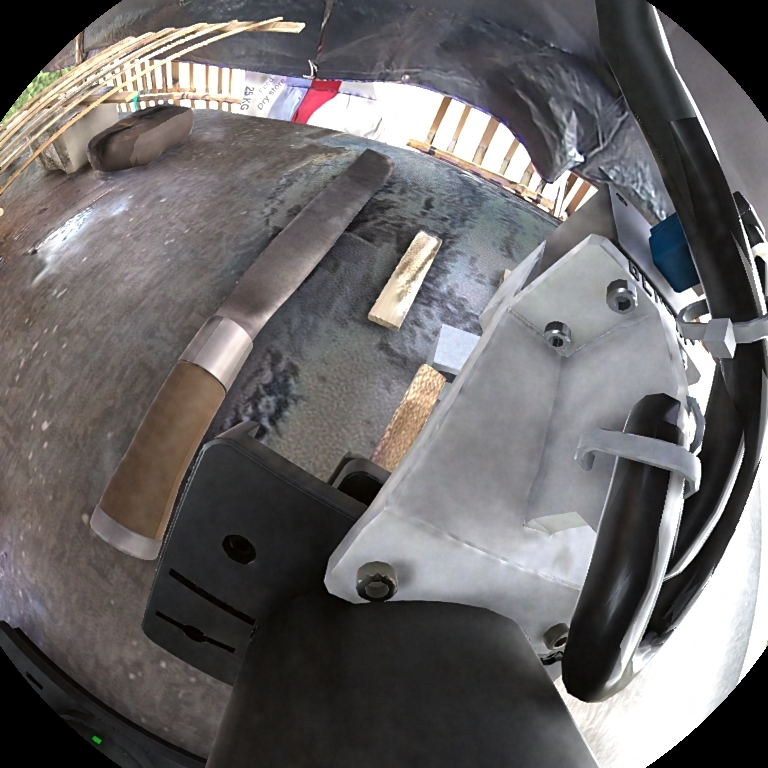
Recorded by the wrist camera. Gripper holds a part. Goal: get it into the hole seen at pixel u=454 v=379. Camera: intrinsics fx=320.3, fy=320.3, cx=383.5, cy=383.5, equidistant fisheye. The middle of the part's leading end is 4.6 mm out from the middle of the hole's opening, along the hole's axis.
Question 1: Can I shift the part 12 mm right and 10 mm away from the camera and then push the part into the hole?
Not yet. Swing the part's back end 12° right and 7° towards the camera, pivoting on its leading end. Roll it 19° counterclockwise, as seen from its back end. Then make that move, and push it straight in.
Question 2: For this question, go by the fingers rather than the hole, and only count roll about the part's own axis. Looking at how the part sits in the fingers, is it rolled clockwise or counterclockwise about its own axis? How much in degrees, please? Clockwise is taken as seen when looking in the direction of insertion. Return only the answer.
clockwise, 7°
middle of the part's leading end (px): [433, 372]
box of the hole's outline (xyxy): [437, 371, 470, 387]
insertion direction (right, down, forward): [0.28, -0.84, 0.47]
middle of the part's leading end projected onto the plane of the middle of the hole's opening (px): [435, 365]
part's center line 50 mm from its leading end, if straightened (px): [410, 462]
